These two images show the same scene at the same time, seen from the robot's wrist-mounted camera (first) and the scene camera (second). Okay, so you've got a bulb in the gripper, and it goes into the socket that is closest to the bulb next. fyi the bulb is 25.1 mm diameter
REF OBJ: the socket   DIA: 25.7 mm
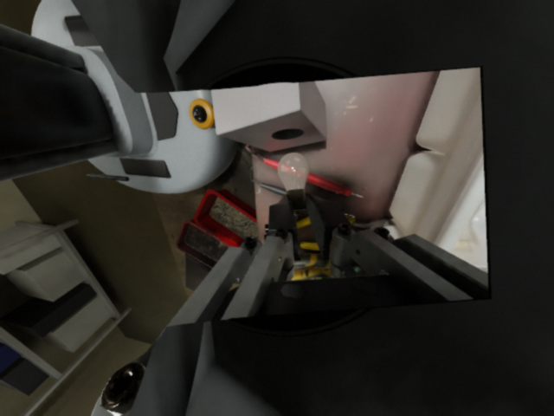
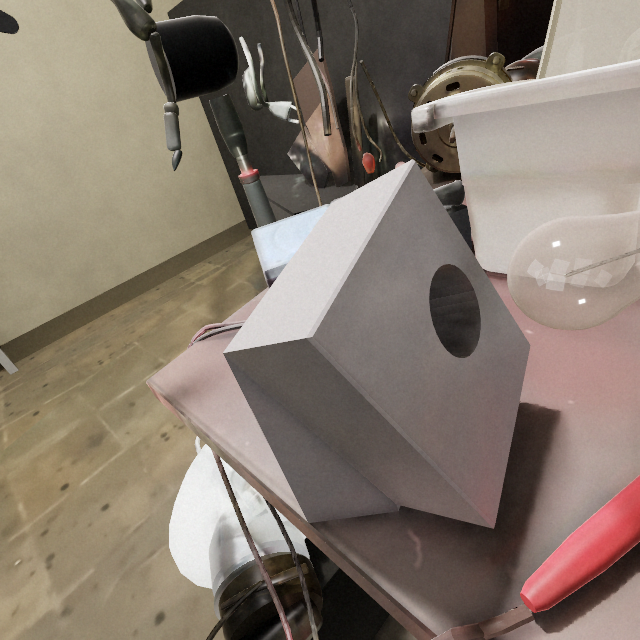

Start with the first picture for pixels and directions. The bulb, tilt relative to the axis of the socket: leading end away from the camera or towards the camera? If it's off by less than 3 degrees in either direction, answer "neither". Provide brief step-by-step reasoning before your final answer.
If it were straight, the bulb would be seen about 79° from end-on
It's seen about 71° from end-on
Its rear end leans 79 - 71 = 8° towards the camera, so its leading end points away from the camera
=> away
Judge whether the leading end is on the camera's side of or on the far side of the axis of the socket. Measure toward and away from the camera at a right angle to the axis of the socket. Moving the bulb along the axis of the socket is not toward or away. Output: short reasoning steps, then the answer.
The first picture: leading end at (292, 153), socket at (287, 134)
The second picture: leading end at (514, 292), socket at (456, 310)
Let g be the gap along the axis, d the offset away from the first picture's camera, and s the offset to the right in the first picture
s ≈ 2.4 mm
In the first picture it looks 14.0 mm out along the axis: 0.96 g + 0.29 d = 14.0
In the second picture it looks -1.9 mm across the axis (down is positive): 0.94 d - 0.34 s = -1.9
Solving: g = 14.9 mm, d = -1.2 mm
=> camera's side
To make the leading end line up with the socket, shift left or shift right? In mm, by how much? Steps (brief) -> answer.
Leading end at (292, 153), socket at (287, 134)
Gap along the axis ≈ 15.0 mm
Pushed straight in, it lands at (290, 133)
Its miss has a component of 3.1 px right
Scale that way ≈ 1.28 px/mm
Offset = 3.1 / 1.28 = 2.4 mm
=> left, 2.4 mm
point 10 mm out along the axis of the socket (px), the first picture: (288, 147)
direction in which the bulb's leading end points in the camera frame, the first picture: [-0.09, -1.00, 0.03]
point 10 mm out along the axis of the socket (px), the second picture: (493, 304)
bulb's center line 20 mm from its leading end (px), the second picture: (607, 261)
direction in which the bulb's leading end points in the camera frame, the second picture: [-0.60, 0.27, 0.75]
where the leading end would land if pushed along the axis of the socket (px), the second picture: (459, 303)
